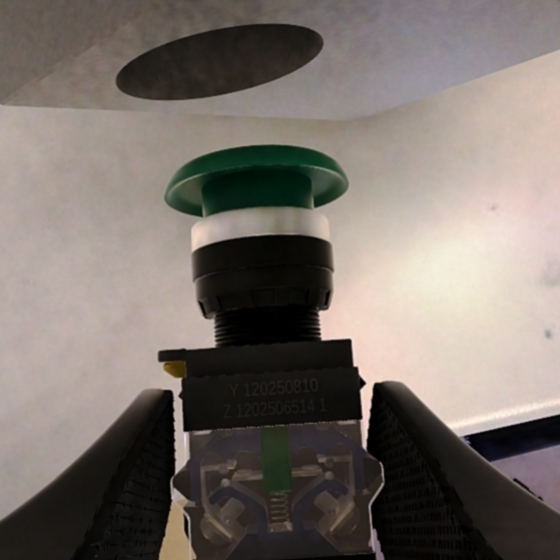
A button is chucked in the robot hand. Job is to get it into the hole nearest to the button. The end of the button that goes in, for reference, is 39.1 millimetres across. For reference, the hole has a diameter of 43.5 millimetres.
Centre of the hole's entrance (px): (221, 67)
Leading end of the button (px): (257, 169)
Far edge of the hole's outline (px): (227, 93)
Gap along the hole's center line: 22 mm
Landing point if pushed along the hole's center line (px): (235, 68)
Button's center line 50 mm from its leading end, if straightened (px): (306, 394)
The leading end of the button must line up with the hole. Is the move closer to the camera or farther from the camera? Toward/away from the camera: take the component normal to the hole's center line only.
Closer
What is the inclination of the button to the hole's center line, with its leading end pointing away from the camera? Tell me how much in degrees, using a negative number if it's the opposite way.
12
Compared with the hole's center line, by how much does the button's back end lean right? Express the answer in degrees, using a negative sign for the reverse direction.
-8
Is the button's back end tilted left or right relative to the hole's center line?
Left
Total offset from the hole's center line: 4 mm
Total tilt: 15 deg
